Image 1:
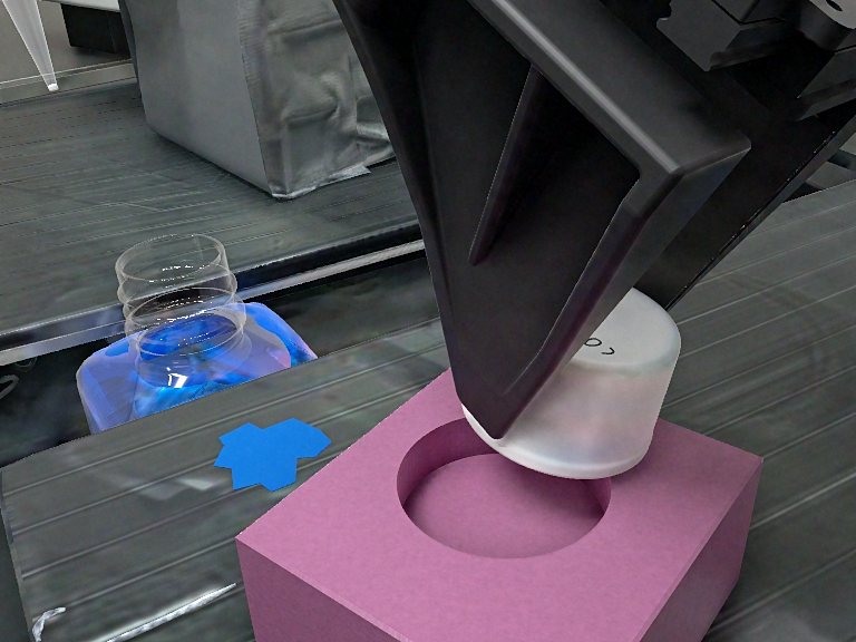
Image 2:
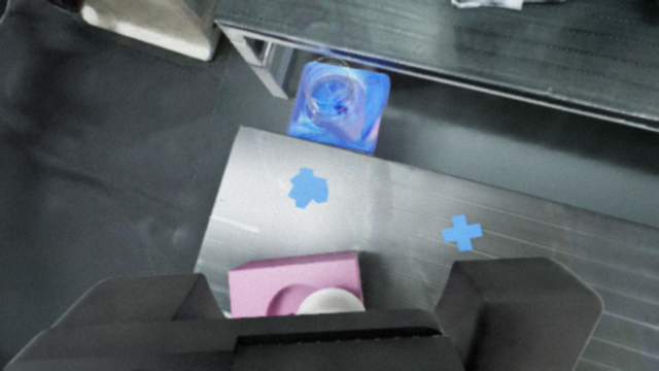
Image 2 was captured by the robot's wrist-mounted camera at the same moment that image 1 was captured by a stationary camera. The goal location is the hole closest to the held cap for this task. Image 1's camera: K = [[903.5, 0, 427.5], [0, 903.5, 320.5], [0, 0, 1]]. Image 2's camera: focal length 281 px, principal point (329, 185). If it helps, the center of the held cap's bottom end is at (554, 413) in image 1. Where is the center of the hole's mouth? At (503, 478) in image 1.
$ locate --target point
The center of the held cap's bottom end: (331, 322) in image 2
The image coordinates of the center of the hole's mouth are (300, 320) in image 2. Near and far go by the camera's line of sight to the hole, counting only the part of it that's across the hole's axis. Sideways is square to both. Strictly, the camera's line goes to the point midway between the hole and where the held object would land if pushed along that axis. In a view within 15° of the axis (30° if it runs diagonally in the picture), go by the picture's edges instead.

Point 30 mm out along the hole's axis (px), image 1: (504, 354)
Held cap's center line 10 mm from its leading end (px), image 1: (566, 375)
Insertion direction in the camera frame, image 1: [0.03, 0.85, 0.53]
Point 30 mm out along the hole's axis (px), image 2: (287, 345)
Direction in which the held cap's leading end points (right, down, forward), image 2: [-0.02, -0.06, 1.00]
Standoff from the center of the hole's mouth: 4.8 mm
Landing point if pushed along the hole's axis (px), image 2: (332, 319)
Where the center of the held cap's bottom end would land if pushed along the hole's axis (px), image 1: (554, 431)
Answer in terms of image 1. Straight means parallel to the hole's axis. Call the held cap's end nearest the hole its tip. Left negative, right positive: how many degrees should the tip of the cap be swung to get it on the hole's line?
11°
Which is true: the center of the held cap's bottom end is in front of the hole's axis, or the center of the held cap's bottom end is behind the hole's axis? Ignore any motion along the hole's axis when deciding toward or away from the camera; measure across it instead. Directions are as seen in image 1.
Behind
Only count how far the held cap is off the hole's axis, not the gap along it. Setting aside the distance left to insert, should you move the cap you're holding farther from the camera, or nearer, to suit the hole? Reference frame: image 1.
Nearer
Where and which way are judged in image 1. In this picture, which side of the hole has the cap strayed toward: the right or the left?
It has strayed toward the right.
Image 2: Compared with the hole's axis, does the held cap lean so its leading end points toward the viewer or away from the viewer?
Toward
